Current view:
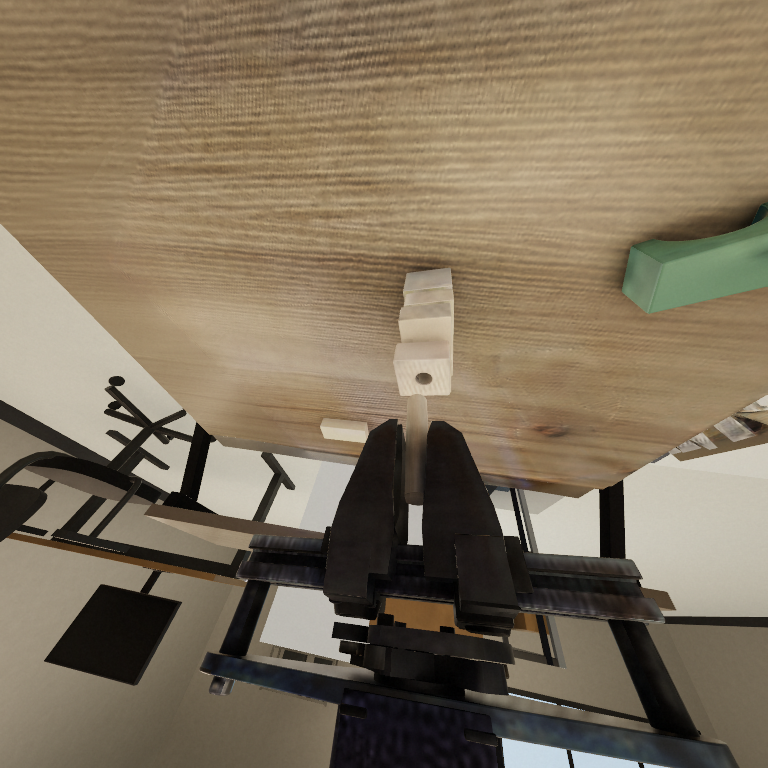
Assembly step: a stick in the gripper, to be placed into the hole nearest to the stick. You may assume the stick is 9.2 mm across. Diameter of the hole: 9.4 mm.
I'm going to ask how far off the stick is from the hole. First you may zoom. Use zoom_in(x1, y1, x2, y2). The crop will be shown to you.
zoom_in(330, 330, 470, 470)
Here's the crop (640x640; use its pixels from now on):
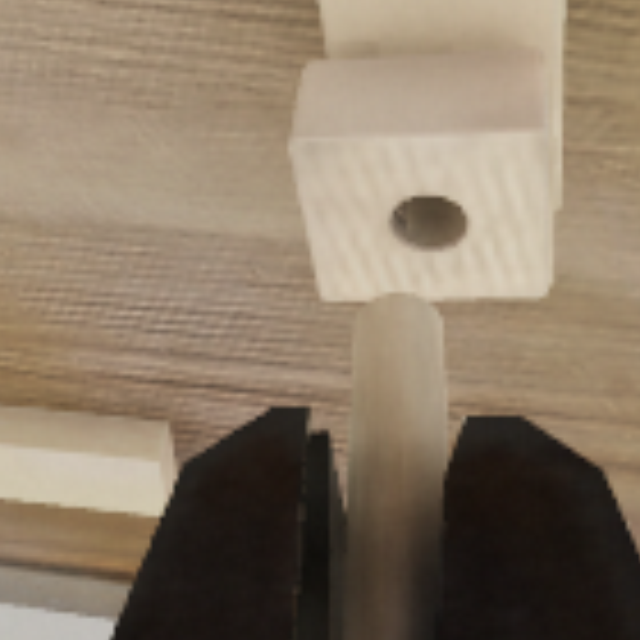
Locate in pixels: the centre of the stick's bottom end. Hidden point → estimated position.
x=398, y=323
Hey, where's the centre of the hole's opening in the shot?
x=428, y=225
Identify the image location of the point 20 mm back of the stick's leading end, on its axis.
x=398, y=472
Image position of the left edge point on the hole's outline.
x=389, y=223
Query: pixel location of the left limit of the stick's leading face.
x=354, y=321
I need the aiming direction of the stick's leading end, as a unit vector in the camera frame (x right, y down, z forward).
[0.11, -0.63, 0.77]
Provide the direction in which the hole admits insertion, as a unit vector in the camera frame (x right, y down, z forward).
[0.15, -0.72, 0.68]
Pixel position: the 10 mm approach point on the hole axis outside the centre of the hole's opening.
x=425, y=284
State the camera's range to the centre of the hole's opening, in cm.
14.0 cm
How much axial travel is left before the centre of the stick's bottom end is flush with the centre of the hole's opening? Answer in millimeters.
23.6 mm
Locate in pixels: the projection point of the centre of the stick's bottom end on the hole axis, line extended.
x=420, y=375
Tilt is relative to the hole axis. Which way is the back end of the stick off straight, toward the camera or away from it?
Toward the camera, by 7°.
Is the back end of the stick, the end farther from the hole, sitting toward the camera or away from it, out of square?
Toward the camera
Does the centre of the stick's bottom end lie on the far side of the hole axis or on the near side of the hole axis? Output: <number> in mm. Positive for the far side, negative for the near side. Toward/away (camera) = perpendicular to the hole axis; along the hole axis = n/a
-8.6
